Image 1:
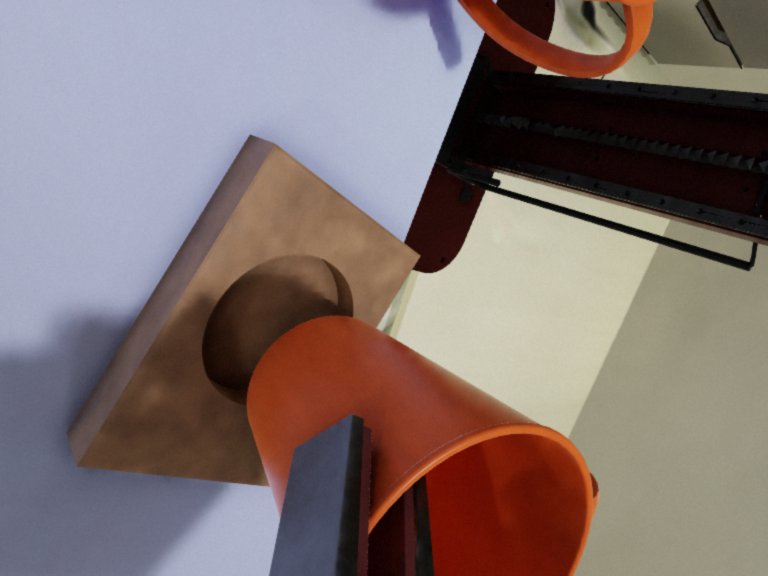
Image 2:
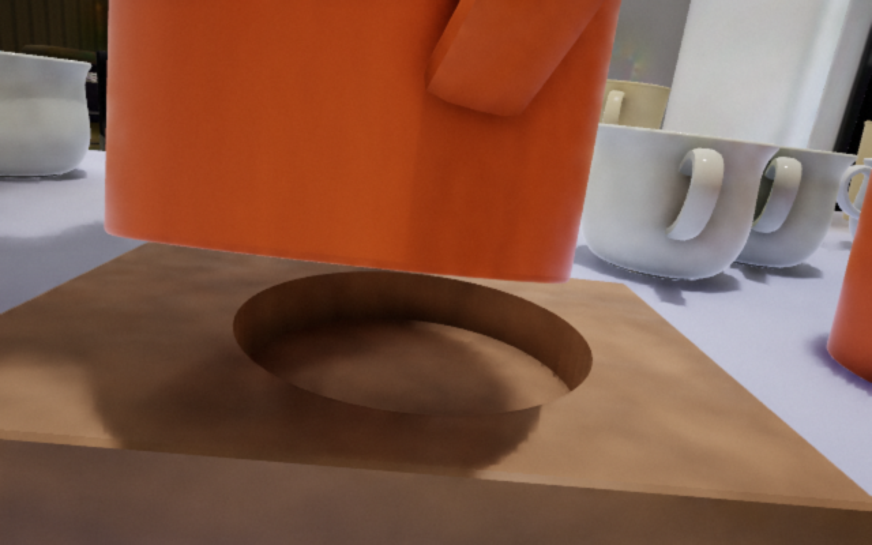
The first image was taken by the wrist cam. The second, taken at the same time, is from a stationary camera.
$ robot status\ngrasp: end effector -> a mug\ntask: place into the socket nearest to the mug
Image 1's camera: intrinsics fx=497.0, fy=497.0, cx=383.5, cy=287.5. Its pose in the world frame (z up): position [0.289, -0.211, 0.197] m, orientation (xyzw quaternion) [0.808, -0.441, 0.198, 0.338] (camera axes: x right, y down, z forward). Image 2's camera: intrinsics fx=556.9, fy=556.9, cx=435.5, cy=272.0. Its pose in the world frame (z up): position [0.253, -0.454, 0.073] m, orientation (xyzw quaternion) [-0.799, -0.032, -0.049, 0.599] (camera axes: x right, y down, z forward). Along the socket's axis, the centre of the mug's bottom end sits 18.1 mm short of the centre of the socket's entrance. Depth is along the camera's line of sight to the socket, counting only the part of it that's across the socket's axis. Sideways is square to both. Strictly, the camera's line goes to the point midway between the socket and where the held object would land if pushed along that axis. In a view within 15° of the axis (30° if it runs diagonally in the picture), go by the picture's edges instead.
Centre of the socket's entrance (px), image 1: (285,333)
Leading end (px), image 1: (326,390)
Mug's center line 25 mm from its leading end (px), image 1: (349,418)
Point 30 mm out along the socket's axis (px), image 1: (322,366)
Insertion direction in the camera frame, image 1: [-0.62, -0.37, 0.69]
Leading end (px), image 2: (351,258)
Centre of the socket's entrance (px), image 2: (416,322)
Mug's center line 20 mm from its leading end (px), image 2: (364,132)
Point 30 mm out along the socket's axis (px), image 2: (433,176)
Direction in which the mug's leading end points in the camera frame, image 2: [-0.11, 0.99, 0.03]
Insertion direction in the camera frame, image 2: [-0.12, 0.95, 0.28]
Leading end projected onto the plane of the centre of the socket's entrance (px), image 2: (343,361)
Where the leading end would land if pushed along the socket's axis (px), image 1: (304,369)
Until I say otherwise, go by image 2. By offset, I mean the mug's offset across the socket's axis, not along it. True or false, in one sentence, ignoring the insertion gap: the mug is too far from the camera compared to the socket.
False, it is not too far from the camera.
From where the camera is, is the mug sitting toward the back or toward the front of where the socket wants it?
front
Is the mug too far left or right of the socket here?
left
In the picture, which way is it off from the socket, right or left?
left
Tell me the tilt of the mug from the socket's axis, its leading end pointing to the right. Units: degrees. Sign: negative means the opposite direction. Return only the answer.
-1
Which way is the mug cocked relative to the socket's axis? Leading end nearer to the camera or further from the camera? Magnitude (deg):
14° nearer
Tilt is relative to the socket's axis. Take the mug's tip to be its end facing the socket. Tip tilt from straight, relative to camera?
14° toward the camera.
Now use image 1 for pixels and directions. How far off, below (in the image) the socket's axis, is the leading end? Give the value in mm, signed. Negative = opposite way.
6
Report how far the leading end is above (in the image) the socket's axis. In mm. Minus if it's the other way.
-6
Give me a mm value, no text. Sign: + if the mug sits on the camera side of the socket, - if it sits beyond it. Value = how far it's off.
-23
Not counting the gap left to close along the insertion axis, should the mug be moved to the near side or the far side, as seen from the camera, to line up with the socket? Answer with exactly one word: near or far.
near
